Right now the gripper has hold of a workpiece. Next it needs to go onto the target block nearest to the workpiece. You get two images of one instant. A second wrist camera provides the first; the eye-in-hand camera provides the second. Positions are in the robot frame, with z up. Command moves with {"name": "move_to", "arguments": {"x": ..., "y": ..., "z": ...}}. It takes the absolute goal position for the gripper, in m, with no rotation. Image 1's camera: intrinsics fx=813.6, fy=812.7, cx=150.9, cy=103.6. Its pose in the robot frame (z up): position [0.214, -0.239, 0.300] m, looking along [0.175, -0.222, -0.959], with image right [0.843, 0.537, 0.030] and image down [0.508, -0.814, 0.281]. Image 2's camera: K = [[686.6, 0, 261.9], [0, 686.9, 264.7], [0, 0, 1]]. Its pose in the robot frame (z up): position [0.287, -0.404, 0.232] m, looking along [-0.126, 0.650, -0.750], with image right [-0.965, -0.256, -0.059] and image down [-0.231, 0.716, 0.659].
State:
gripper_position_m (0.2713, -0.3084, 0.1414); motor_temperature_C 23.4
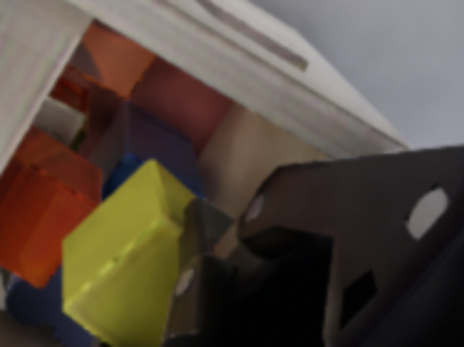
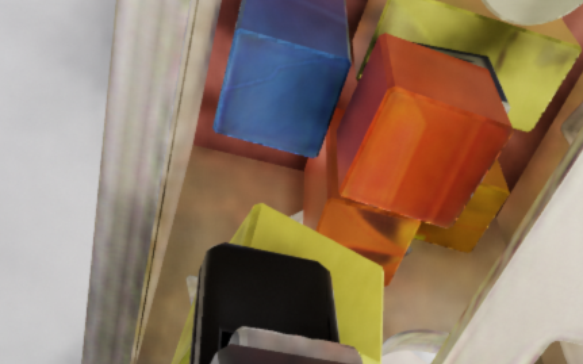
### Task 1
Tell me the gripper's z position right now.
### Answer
0.1414 m

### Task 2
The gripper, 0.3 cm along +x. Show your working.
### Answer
Now at (0.2713, -0.3084, 0.1414)
Move by (0.0030, 0.0000, 0.0000)
x: 0.2713 + 0.0030 = 0.2743
y: -0.3084 + 0.0000 = -0.3084
z: 0.1414 + 0.0000 = 0.1414
Answer: {"name": "move_to", "arguments": {"x": 0.2743, "y": -0.3084, "z": 0.1414}}

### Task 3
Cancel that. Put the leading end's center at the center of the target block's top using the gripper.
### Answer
{"name": "move_to", "arguments": {"x": 0.2792, "y": -0.3230, "z": 0.0917}}

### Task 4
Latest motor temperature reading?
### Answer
23.4 C
